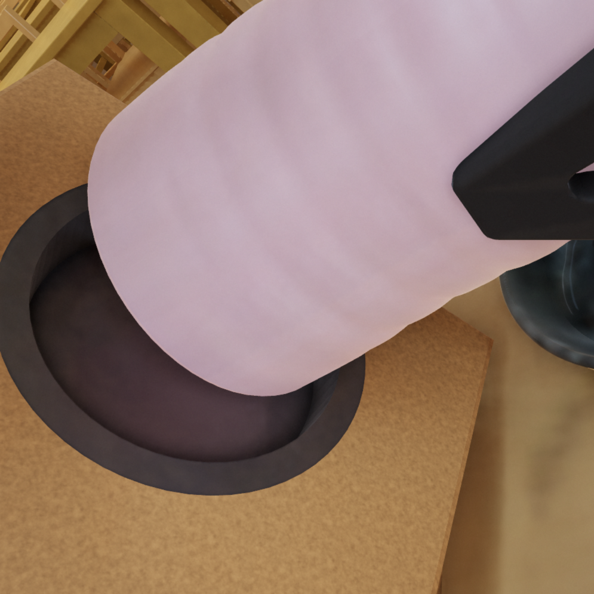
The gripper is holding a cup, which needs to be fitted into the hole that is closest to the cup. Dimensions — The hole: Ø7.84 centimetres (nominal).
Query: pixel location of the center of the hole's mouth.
(199, 312)

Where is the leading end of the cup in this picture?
(230, 243)

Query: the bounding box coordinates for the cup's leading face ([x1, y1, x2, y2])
[84, 101, 337, 396]

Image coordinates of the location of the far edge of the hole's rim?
(248, 218)

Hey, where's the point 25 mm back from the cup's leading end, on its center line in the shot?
(303, 196)

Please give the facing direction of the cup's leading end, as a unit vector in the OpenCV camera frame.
[-0.71, 0.37, 0.60]

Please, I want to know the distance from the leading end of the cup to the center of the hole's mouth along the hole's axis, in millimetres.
15 mm

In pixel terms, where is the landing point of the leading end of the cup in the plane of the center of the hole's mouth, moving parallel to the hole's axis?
(212, 279)

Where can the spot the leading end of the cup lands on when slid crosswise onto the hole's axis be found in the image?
(217, 277)

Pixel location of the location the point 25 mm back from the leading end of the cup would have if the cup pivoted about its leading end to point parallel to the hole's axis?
(268, 171)

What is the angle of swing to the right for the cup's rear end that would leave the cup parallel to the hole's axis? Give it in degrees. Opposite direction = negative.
-22

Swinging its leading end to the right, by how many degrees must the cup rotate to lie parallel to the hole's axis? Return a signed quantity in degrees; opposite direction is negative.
22

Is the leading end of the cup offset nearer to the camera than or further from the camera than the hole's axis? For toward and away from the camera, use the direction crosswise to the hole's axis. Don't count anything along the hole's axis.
Further

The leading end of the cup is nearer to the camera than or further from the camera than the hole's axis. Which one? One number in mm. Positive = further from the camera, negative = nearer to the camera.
12
